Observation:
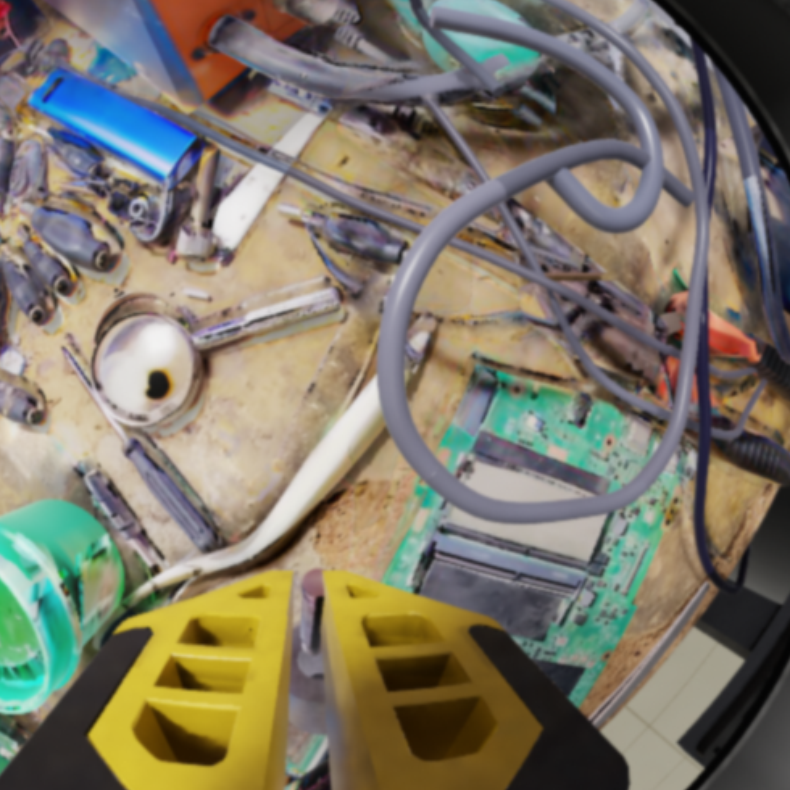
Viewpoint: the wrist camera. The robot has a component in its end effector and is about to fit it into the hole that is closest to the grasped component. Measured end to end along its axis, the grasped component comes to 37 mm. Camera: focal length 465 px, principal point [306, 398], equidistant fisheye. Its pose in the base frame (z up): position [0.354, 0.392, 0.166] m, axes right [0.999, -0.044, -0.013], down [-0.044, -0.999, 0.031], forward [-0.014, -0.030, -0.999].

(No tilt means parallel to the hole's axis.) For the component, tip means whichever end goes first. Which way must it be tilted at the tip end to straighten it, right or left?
right

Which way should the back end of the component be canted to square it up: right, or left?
It should be canted left.

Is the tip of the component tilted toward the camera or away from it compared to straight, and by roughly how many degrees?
Away from the camera, 5°

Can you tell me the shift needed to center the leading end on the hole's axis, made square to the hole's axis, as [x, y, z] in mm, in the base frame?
[1.6, 0.0, 0.0]

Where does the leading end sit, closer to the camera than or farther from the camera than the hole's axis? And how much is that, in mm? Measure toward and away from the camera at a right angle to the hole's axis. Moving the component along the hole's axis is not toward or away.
0.1 mm farther

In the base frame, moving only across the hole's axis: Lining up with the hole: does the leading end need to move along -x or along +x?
+x

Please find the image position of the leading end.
[313, 653]

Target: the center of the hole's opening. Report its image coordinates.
[320, 659]

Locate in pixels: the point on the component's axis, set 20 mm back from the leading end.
[316, 619]

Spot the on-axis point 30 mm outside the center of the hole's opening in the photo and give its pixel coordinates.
[317, 599]

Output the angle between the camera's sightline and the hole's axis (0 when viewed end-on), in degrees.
26

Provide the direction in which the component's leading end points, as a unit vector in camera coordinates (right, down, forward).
[-0.02, 0.81, 0.59]

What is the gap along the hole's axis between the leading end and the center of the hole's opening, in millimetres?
4.0

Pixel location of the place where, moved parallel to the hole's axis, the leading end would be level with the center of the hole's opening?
[313, 659]
